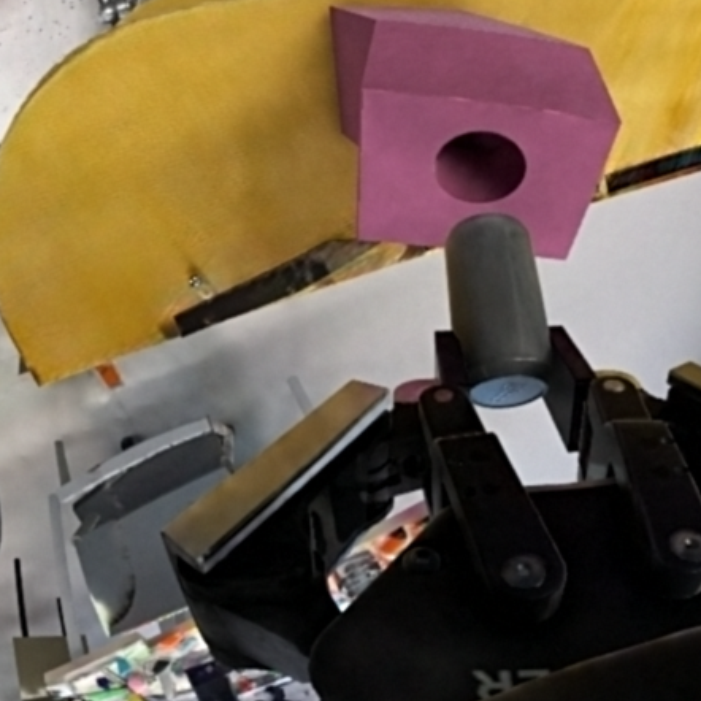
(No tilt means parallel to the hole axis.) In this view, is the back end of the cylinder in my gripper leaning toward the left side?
No

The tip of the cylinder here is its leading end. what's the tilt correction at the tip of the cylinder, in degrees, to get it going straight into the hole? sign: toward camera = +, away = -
-6°

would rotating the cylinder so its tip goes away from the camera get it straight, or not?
yes

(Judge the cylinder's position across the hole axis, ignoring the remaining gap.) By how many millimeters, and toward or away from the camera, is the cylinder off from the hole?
8 mm away from the camera.

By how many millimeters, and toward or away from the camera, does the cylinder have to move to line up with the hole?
8 mm toward the camera.
